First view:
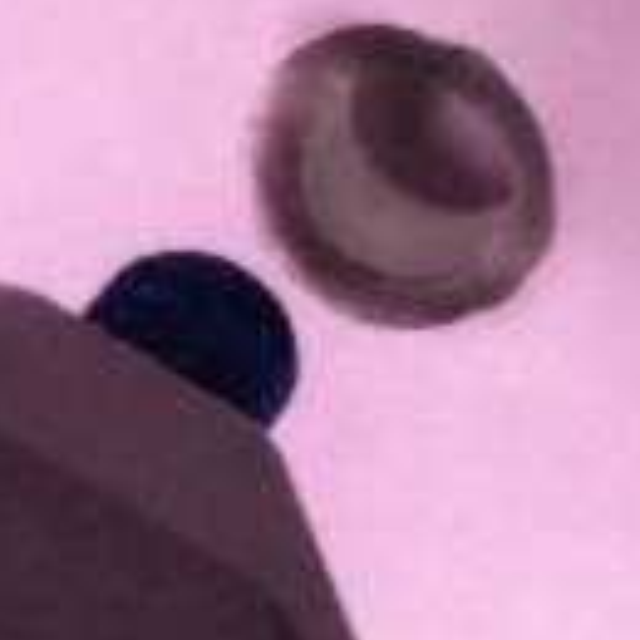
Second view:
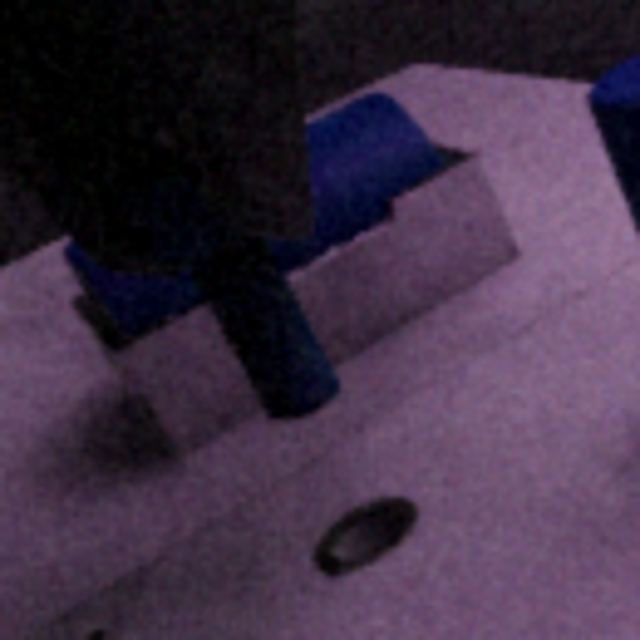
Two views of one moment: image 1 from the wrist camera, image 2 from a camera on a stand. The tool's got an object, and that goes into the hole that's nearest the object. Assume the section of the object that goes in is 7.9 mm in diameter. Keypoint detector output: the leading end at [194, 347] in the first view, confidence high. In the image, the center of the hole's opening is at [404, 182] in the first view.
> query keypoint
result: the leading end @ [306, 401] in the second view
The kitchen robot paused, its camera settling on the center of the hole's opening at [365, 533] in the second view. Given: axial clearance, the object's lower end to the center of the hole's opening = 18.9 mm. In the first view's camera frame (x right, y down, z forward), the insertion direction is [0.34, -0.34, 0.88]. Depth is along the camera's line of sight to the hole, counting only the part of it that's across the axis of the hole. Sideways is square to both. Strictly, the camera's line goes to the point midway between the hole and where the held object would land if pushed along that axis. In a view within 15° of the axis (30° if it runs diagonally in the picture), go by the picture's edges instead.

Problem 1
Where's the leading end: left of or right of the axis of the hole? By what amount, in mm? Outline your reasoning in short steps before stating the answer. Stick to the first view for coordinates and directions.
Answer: Leading end at [194, 347], hole at [404, 182]
Gap along the axis ≈ 18.9 mm
Pushed straight in, it lands at [320, 188]
Its miss has a component of 82.9 px left
Scale that way ≈ 24.53 px/mm
Offset = 82.9 / 24.53 = 3.4 mm
So: 3.4 mm left
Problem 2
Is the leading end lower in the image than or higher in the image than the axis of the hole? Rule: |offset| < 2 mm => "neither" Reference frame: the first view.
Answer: neither
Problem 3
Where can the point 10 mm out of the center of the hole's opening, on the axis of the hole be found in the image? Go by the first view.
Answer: [344, 262]
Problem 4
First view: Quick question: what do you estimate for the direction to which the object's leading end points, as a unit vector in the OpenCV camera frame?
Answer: [0.35, -0.35, 0.87]
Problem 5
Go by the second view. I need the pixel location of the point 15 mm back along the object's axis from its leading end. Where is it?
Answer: [239, 276]
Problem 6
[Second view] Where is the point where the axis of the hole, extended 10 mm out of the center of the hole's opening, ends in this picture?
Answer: [325, 463]
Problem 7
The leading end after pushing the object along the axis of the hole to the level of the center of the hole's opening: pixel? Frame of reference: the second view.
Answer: [384, 538]
